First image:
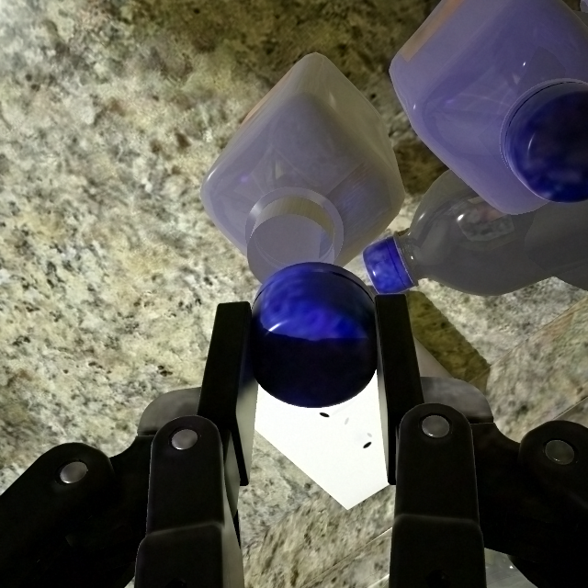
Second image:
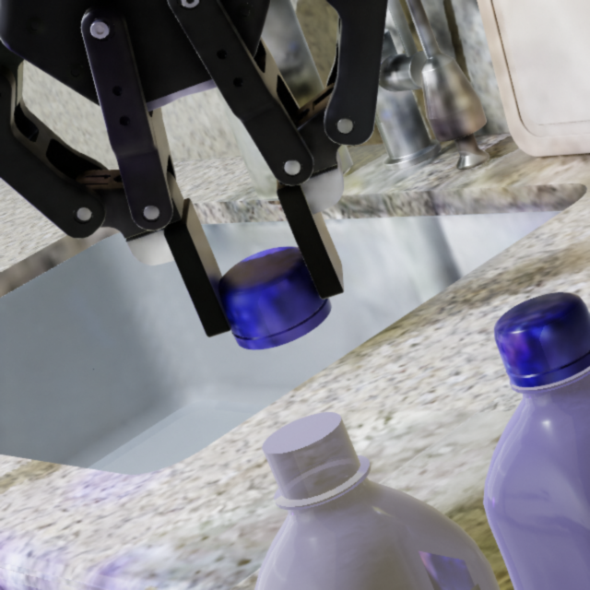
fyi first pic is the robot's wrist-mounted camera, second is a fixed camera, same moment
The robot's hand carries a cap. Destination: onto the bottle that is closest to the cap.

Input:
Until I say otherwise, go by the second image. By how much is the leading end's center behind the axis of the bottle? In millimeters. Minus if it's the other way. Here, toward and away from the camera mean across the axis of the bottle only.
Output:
-2
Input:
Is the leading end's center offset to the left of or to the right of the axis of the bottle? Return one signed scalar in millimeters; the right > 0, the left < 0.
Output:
8
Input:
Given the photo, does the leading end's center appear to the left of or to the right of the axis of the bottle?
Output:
right
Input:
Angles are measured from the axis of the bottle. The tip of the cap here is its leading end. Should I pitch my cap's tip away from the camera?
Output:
No.
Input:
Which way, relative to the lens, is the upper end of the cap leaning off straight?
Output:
Toward the lens
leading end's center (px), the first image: [313, 314]
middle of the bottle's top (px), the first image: [290, 255]
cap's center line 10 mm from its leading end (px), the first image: [313, 339]
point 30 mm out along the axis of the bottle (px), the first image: [282, 302]
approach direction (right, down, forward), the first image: [0.06, -0.45, 0.89]
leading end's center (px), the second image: [283, 322]
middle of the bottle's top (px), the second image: [301, 432]
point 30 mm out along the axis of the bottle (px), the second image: [265, 345]
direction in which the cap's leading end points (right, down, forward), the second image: [0.35, 0.85, 0.39]
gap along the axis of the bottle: 35 mm
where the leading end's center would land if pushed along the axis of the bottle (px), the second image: [326, 425]
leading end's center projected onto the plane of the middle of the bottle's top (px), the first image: [317, 257]
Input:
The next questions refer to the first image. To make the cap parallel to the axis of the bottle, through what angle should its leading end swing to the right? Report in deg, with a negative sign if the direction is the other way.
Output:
2
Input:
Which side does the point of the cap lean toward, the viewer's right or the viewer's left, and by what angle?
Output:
The viewer's left, 2°
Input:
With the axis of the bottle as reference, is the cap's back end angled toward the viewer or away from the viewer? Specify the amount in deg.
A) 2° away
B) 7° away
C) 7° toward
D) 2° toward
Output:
B
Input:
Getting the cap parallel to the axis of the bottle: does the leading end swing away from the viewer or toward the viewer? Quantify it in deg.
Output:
7° away
